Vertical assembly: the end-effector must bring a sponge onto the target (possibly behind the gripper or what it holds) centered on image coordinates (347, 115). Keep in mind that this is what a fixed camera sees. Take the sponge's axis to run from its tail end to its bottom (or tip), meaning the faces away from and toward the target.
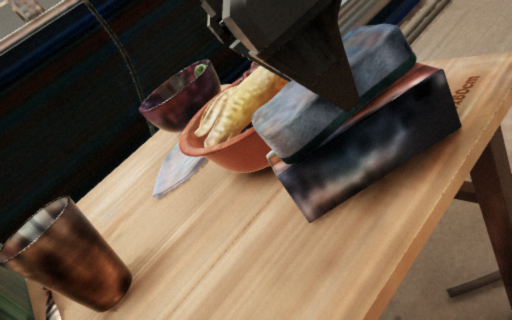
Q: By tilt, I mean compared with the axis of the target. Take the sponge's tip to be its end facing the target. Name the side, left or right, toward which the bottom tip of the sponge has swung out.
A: right
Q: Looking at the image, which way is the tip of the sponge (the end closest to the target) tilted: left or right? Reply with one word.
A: right
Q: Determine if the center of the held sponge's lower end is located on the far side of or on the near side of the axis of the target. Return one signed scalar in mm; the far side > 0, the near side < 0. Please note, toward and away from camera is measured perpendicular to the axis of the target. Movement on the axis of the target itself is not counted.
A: -8
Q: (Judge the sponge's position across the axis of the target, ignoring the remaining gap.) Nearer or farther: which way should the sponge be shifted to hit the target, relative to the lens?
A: Farther
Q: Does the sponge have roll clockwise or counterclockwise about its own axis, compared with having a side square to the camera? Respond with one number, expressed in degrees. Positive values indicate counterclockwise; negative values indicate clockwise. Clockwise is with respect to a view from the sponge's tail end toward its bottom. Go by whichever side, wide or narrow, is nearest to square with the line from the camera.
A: 11
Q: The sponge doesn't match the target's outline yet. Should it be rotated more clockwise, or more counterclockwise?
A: It should be rotated more clockwise.
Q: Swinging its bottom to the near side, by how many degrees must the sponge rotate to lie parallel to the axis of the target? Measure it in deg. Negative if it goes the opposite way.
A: -4
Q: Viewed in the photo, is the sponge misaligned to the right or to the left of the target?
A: Left
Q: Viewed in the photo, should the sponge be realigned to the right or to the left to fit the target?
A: Right
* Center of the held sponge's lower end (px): (335, 106)
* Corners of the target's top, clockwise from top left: (264, 154), (410, 59), (444, 68), (277, 177)
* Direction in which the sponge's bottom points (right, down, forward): [0.63, 0.69, 0.37]
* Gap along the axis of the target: 15 mm
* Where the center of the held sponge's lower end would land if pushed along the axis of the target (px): (344, 122)
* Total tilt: 9 degrees
